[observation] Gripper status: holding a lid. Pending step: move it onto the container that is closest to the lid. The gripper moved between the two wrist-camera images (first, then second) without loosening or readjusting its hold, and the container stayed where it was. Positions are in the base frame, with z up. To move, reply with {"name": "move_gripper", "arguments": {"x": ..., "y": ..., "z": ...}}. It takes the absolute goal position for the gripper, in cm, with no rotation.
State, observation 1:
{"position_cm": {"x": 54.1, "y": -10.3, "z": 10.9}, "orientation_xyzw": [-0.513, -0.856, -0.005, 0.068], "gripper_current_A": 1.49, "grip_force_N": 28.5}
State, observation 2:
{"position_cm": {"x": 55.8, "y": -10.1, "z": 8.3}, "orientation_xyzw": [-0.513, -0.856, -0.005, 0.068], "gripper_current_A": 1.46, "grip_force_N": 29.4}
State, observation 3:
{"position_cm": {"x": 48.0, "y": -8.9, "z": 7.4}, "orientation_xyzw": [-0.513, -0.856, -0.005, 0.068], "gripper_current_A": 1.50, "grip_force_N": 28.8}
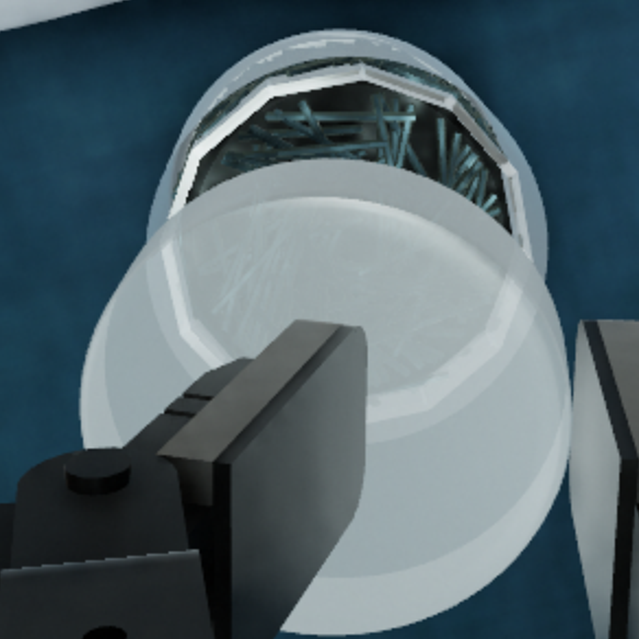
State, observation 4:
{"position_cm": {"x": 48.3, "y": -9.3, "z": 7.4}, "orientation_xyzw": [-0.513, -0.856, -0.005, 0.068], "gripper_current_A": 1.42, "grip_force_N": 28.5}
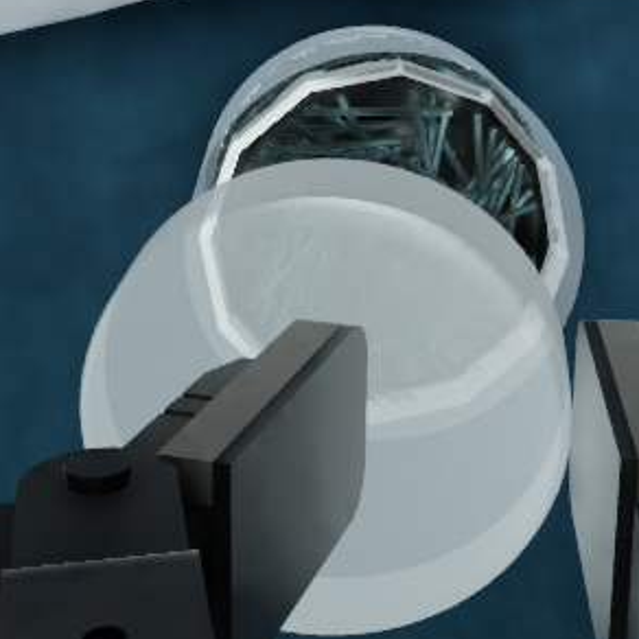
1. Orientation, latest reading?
[-0.513, -0.856, -0.005, 0.068]

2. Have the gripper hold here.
{"name": "move_gripper", "arguments": {"x": 48.3, "y": -9.3, "z": 7.4}}

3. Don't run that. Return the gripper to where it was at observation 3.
{"name": "move_gripper", "arguments": {"x": 48.0, "y": -8.9, "z": 7.4}}
